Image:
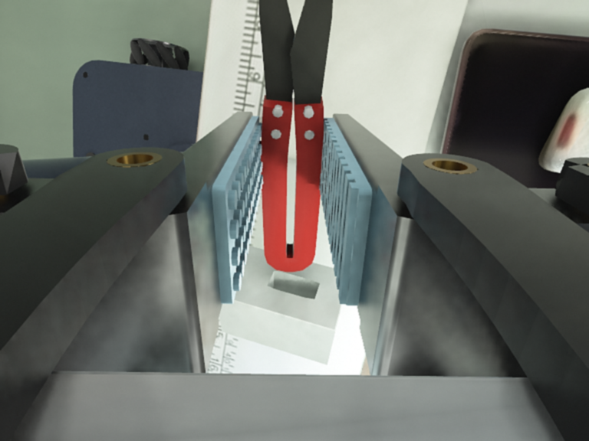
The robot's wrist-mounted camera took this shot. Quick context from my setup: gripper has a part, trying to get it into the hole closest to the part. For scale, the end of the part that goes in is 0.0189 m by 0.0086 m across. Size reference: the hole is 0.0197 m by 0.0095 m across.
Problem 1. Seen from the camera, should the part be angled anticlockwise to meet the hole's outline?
No
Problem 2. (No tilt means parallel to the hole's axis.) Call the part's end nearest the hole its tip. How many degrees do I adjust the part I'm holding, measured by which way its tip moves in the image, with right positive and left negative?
-2°
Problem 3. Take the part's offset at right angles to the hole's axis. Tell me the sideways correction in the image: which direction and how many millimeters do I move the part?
Right, 2 mm
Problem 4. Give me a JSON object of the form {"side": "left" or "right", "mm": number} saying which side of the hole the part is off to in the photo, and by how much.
{"side": "left", "mm": 2}
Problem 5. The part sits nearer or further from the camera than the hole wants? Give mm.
Further, 3 mm.
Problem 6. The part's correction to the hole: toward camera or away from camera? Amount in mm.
Toward camera, 3 mm.
